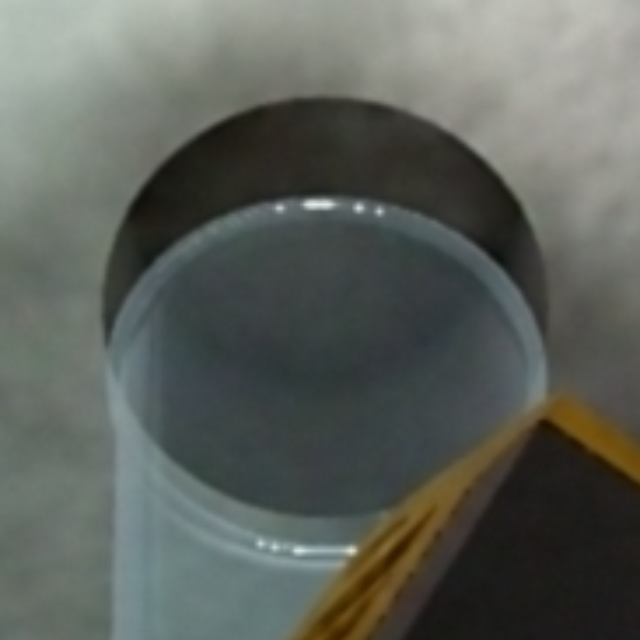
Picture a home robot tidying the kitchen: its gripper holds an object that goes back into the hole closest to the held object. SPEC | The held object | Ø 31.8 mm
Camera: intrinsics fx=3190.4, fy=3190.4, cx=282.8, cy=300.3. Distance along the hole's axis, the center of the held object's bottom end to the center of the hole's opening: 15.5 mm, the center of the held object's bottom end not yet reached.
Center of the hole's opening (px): (325, 312)
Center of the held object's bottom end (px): (326, 380)
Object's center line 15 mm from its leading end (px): (321, 504)
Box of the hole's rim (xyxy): [101, 96, 549, 518]
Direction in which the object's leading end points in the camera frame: [0.03, -0.55, 0.84]
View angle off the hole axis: 19 degrees
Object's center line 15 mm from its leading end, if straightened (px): (326, 458)
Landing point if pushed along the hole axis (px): (325, 309)
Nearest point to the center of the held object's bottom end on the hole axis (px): (325, 383)
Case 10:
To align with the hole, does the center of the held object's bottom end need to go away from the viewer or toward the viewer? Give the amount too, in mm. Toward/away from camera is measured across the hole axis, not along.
0.2 mm away
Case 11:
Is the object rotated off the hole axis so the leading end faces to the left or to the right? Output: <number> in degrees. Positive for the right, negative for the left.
+1
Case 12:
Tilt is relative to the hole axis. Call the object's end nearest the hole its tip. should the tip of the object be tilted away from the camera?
yes
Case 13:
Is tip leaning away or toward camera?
toward
